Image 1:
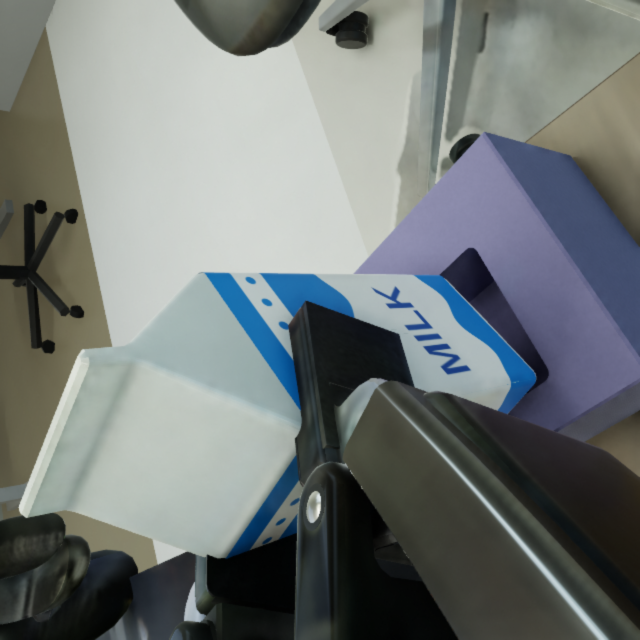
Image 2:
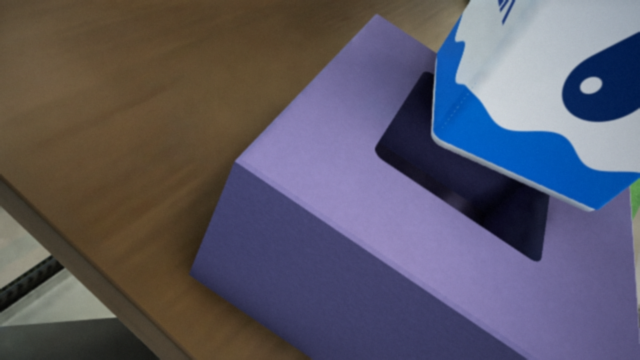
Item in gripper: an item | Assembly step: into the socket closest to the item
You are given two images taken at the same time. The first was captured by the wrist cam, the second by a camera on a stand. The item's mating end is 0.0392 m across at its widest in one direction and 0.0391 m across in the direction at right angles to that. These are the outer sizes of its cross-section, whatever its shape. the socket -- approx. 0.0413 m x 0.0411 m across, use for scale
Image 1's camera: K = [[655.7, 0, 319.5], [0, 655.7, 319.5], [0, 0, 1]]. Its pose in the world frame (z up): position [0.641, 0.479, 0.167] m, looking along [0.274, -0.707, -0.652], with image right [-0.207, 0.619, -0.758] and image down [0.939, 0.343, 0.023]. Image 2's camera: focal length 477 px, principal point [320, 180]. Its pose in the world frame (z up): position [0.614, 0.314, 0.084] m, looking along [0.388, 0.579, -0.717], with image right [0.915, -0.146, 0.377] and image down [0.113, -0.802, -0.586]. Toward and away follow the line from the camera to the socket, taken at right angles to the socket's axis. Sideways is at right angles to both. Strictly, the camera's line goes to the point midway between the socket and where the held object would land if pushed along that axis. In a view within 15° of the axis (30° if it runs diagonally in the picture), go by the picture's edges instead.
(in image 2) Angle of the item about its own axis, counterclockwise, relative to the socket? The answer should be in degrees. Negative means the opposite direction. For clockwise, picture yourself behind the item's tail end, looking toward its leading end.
13
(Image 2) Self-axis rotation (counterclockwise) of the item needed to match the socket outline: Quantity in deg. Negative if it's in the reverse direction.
-13
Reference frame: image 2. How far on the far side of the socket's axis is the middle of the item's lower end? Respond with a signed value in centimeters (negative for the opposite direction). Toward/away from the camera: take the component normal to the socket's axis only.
0.6
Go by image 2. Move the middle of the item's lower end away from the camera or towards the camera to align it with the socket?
Towards
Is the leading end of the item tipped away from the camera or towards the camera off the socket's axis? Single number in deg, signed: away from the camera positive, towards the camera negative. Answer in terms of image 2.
-2
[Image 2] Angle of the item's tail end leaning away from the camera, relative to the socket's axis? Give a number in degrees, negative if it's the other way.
2
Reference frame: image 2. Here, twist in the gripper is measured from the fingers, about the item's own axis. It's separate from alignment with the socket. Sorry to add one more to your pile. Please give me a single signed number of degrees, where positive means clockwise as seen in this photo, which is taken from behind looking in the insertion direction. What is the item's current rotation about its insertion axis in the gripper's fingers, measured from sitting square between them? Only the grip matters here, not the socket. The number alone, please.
-4
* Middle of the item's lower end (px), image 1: [450, 373]
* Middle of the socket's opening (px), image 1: [457, 350]
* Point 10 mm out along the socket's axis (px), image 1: [434, 352]
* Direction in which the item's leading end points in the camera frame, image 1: [0.71, -0.04, 0.70]
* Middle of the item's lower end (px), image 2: [501, 130]
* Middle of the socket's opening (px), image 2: [474, 153]
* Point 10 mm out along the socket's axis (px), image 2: [502, 125]
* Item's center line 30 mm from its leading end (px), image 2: [598, 18]
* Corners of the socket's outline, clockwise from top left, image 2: [424, 67], [555, 154], [540, 266], [371, 152]
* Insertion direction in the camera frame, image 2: [-0.38, 0.59, 0.72]
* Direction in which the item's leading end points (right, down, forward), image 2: [-0.36, 0.64, 0.68]
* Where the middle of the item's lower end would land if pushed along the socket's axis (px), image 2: [486, 145]
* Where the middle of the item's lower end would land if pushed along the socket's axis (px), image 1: [462, 372]
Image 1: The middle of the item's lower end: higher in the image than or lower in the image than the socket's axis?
Lower
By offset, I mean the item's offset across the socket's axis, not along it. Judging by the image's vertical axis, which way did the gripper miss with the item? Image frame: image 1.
Down
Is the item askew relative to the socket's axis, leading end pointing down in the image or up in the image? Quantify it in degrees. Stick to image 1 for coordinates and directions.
Up, 1°
